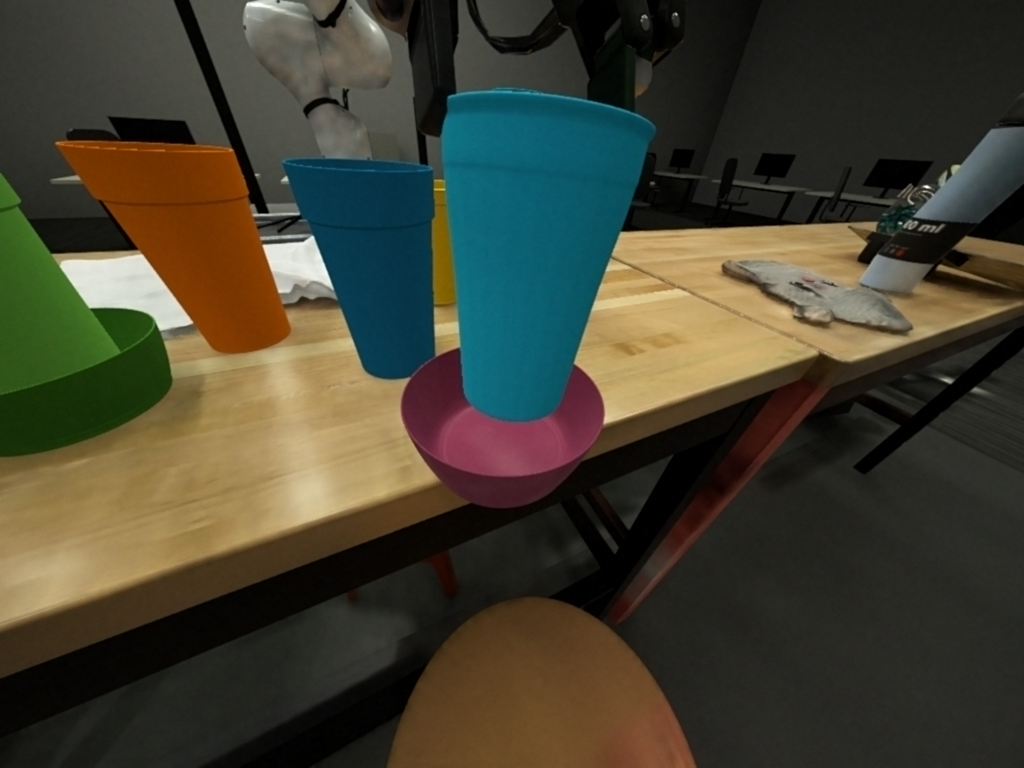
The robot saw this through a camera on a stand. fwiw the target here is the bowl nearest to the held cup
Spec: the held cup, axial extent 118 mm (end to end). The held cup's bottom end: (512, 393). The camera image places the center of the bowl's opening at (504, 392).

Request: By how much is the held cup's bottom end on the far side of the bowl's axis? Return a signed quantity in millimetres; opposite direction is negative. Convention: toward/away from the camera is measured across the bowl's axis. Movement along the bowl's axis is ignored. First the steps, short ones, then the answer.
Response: Leading end at (512, 393), bowl at (504, 392)
Gap along the axis ≈ 8.1 mm
Pushed straight in, it lands at (511, 404)
Its miss has a component of 11.4 px closer to the camera
Scale that way ≈ 1.1 px/mm
Offset = 11.4 / 1.1 = 10.4 mm
So: -10.4

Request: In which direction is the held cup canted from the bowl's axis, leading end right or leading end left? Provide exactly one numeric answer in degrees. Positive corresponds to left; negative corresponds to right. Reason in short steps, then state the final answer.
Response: Leading end at (512, 393)
50 mm back along its center line: (522, 307)
If it were straight, that would be at (519, 310)
The difference has a component of 3.8 px right
At about 2.14 px/mm, that's 3.8 / 2.14 = 1.8 mm
Its back end leans asin(1.8 / 50) = 2° that way, so its leading end points left
So: 2

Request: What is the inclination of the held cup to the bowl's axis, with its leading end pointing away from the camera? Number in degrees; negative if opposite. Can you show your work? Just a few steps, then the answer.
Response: If it were straight, the held cup would be seen about 50° from end-on
It's seen about 56° from end-on
Its back end leans 56 - 50 = 6° farther from the camera, so its leading end points closer to the camera
So: -6
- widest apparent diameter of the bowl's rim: 200 px
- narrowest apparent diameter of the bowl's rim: 131 px
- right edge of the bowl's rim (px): (601, 399)
